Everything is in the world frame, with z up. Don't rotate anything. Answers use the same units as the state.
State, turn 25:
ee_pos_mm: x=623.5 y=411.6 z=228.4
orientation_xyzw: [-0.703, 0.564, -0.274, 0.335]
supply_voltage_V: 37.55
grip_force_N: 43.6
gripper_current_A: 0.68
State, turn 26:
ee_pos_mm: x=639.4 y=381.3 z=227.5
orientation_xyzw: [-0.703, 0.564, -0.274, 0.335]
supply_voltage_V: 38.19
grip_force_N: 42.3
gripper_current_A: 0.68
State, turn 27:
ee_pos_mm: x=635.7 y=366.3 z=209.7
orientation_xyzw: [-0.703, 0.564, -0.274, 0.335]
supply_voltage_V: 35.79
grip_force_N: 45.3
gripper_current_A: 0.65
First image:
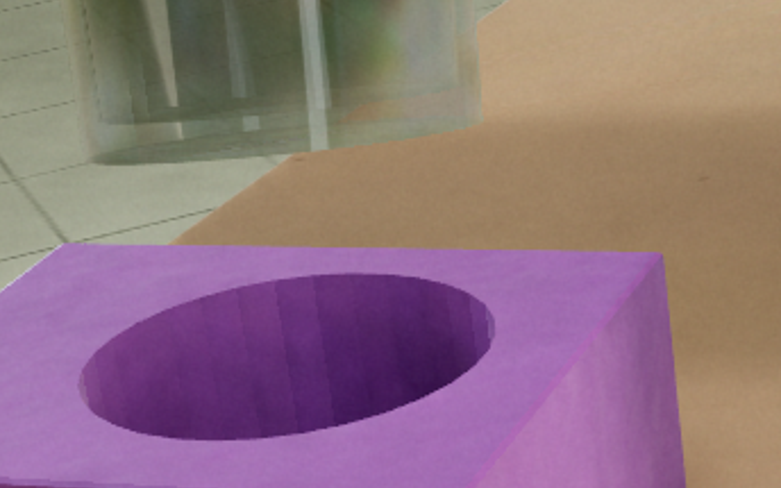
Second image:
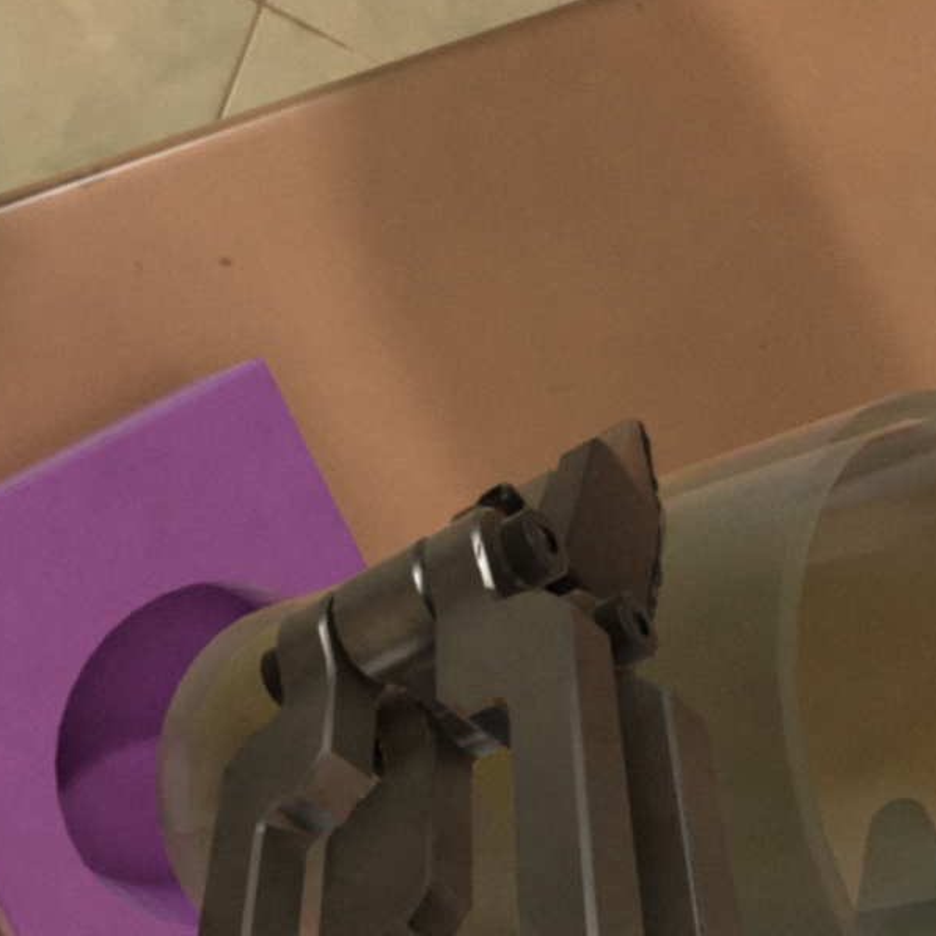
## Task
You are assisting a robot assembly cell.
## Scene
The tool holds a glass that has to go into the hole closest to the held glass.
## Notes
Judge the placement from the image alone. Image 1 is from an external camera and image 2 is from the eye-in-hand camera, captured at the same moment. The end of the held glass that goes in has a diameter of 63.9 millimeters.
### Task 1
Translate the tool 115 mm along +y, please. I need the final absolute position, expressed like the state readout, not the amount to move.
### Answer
x=635.7 y=481.3 z=209.7
